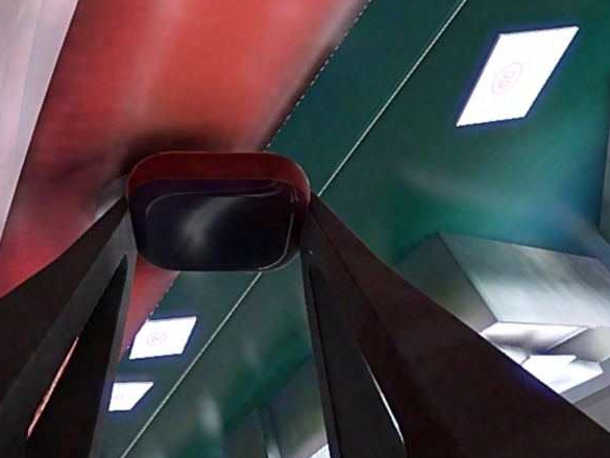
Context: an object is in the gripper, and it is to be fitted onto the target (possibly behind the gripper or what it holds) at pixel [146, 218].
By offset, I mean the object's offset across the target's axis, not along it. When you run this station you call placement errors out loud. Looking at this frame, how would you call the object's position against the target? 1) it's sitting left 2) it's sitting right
2
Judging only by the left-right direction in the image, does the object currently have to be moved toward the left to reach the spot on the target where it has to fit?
Yes
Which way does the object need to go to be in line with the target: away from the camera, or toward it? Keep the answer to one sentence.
It needs to go away from the camera.
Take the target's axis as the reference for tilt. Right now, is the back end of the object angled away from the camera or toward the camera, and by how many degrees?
Toward the camera, 2 degrees
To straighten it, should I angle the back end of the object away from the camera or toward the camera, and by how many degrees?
Away from the camera, 2 degrees
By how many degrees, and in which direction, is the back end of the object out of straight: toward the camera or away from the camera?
2°, toward the camera
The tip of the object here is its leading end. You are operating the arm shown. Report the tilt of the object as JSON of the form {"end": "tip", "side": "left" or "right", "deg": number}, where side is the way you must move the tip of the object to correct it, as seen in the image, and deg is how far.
{"end": "tip", "side": "left", "deg": 11}
